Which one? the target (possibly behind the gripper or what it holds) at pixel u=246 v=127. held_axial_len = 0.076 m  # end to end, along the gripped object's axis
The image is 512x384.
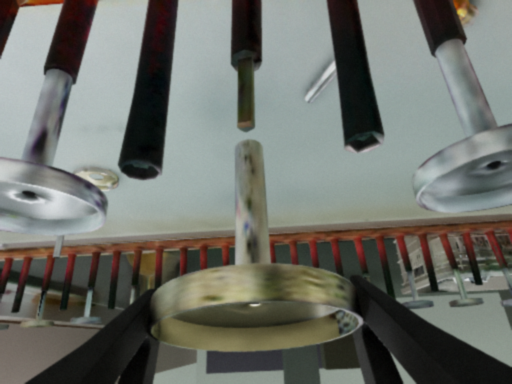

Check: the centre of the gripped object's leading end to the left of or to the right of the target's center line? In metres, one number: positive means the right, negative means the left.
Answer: 0.0008

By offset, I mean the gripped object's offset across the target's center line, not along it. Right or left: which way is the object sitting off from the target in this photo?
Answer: right

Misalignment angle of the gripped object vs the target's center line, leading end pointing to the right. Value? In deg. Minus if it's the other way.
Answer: 0.2

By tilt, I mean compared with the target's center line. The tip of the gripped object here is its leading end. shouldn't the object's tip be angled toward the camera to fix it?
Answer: yes

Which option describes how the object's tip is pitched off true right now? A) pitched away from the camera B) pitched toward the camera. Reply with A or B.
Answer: A
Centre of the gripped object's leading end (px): (248, 149)
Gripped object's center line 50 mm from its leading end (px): (252, 254)
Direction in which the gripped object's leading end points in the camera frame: [-0.04, -0.82, 0.57]
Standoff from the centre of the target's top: 0.0119 m
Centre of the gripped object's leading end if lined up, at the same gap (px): (247, 149)
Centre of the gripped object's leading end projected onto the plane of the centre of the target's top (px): (247, 126)
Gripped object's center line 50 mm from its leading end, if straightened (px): (253, 262)
